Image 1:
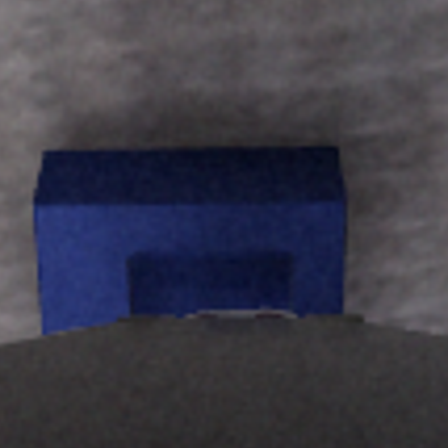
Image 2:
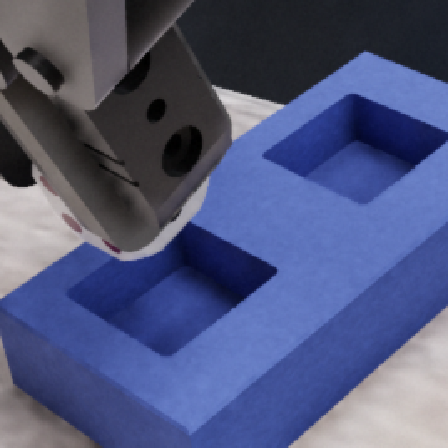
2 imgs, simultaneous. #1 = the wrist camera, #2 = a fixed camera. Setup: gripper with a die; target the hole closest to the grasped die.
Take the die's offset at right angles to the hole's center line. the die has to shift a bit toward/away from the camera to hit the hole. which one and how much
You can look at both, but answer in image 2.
toward, 2.6 mm
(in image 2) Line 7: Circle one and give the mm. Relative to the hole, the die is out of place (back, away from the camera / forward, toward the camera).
Back, away from the camera, 2.6 mm
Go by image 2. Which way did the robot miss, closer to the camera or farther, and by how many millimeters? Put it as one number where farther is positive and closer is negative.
+2.6 mm
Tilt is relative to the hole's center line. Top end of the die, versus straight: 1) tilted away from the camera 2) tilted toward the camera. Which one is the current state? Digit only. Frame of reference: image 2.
2
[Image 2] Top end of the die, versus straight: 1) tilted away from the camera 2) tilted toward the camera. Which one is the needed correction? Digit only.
1
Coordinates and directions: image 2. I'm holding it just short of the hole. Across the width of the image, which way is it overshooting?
To the left.
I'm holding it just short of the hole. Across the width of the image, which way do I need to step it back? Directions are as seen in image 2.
To the right.
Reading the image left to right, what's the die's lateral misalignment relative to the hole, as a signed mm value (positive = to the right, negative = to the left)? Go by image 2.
-2.2 mm
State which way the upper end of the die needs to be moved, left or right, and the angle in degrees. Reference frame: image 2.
Right, 12 degrees
